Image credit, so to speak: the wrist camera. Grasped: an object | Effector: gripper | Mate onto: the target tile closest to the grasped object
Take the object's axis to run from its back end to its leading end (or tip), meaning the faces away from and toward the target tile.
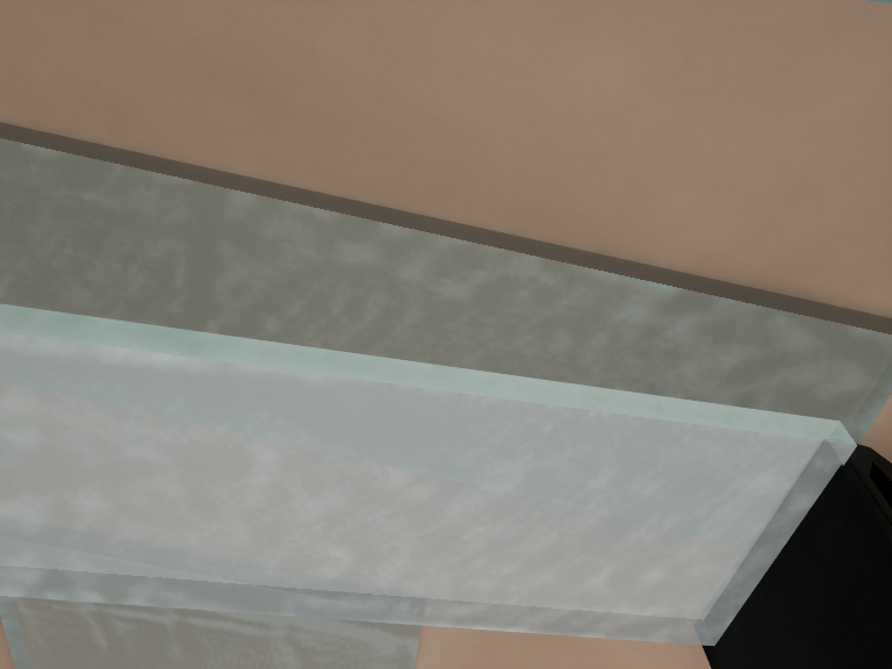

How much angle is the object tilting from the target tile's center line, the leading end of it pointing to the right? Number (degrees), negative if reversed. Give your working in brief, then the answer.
Leading end at [348, 483]
10 mm back along its center line: [349, 582]
If it were straight, that would be at [317, 581]
The difference has a component of 30.4 px to the right
At about 13.69 px/mm, that's 30.4 / 13.69 = 2.2 mm
Its back end leans asin(2.2 / 10) = 13° that way, so its leading end points to the left
=> -13

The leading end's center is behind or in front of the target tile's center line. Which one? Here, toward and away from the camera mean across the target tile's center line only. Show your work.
Leading end at [348, 483], target tile at [397, 359]
Gap along the axis ≈ 12.4 mm
Pushed straight on, it lands at [378, 391]
Its miss has a component of 35.3 px away from the viewer
Scale that way ≈ 8.28 px/mm
Offset = 35.3 / 8.28 = 4.3 mm
=> Behind

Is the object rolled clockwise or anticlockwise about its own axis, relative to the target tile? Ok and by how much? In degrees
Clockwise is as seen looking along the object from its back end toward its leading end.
Clockwise, 4°

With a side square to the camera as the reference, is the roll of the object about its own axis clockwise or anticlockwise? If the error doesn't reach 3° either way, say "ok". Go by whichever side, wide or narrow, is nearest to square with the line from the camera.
Clockwise

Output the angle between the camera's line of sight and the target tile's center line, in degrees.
38°
